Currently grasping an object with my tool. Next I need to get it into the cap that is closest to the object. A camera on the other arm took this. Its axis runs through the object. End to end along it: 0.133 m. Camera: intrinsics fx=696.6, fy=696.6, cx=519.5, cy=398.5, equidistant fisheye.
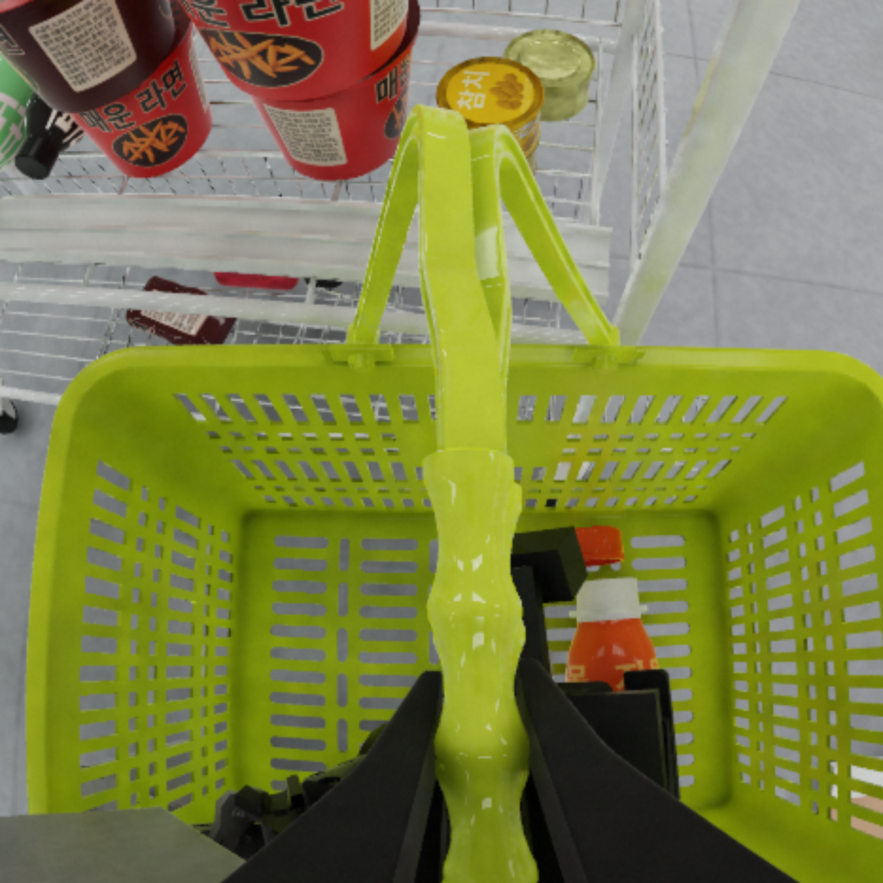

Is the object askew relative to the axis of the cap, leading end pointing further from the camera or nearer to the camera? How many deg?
0 degrees
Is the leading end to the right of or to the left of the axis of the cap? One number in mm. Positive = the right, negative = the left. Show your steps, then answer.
Leading end at (606, 581), cap at (589, 563)
Gap along the axis ≈ 10.9 mm
Pushed straight in, it lands at (604, 561)
Its miss has a component of 14.9 px to the right
Scale that way ≈ 1.8 px/mm
Offset = 14.9 / 1.8 = 8.3 mm
Final answer: 8.3
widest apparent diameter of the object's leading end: 61 px
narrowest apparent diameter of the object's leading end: 4 px
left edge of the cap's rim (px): (557, 566)
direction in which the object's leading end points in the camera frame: [-0.05, -0.94, 0.33]
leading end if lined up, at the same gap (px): (591, 582)
